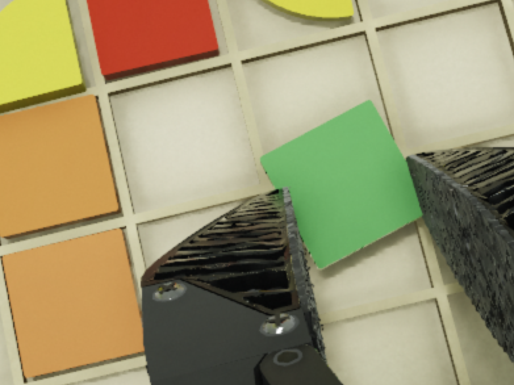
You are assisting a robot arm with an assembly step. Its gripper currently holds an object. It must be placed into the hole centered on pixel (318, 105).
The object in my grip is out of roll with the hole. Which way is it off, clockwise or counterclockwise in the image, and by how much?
Counterclockwise, by 15°.
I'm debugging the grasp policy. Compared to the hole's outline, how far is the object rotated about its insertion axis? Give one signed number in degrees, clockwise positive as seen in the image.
-15°
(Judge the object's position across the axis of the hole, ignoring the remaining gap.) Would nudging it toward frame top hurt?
No
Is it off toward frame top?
No
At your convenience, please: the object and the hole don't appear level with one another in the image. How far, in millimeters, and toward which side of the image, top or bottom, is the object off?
Toward the bottom, 18 mm
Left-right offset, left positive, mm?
-5 mm
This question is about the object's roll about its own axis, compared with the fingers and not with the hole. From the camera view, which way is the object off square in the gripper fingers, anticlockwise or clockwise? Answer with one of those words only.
anticlockwise
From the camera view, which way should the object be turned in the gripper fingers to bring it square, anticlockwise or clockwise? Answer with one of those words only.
clockwise
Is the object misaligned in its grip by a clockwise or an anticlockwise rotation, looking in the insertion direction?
Anticlockwise
